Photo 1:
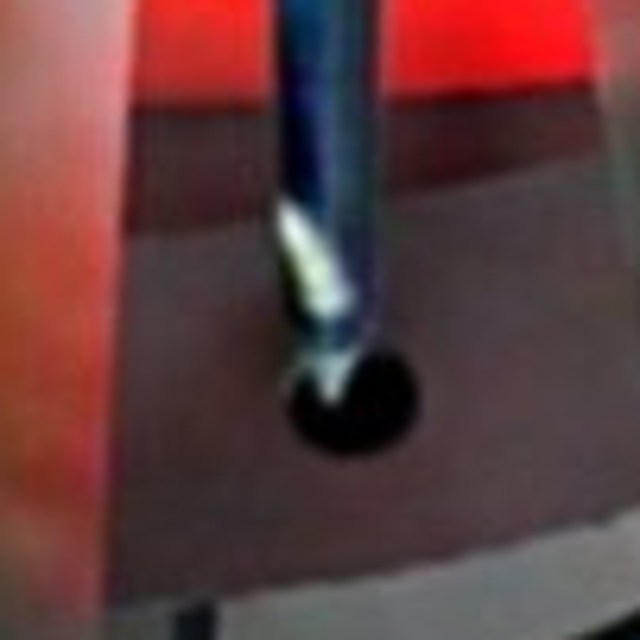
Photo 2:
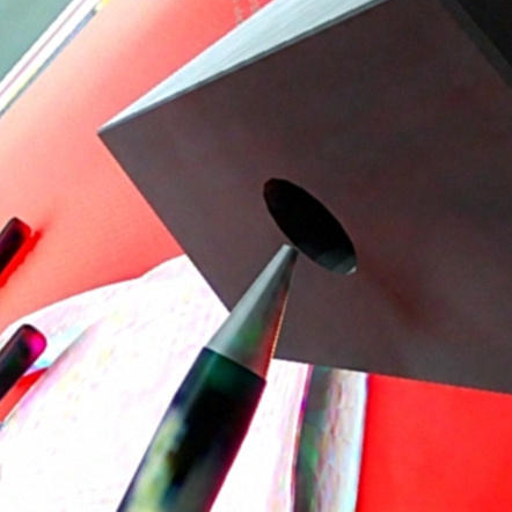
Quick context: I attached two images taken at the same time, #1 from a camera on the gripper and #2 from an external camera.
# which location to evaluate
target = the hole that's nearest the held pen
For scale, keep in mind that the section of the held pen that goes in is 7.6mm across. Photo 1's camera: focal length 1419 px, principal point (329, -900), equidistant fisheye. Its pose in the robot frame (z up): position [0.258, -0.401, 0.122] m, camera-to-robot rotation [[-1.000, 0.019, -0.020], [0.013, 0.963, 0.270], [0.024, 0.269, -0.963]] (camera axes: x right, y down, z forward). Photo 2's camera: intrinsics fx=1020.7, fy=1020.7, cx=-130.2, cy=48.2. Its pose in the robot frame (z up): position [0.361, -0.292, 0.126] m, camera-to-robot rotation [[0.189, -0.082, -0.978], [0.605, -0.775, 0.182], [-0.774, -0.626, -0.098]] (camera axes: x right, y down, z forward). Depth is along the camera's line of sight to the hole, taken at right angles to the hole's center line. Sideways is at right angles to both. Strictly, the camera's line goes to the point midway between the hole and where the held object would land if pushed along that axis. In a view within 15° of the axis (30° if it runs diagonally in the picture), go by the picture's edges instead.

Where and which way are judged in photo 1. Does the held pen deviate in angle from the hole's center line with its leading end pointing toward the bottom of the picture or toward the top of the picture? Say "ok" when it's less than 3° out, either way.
down
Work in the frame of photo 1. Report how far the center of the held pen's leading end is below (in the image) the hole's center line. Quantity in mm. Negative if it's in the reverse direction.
0.2
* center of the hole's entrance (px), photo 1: (350, 396)
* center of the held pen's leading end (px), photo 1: (330, 395)
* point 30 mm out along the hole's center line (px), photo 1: (353, 371)
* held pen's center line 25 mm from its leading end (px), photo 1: (329, 259)
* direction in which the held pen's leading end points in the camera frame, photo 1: [0.00, 0.99, 0.14]
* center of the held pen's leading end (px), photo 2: (291, 248)
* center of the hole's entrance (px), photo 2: (308, 226)
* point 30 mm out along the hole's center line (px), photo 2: (103, 391)
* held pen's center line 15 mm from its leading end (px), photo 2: (230, 372)
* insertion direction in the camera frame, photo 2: [0.81, -0.55, 0.20]
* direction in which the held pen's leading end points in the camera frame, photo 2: [0.50, -0.85, 0.16]
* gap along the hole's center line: 4.1 mm
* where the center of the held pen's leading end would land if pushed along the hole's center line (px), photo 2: (318, 226)
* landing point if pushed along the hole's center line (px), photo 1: (330, 398)
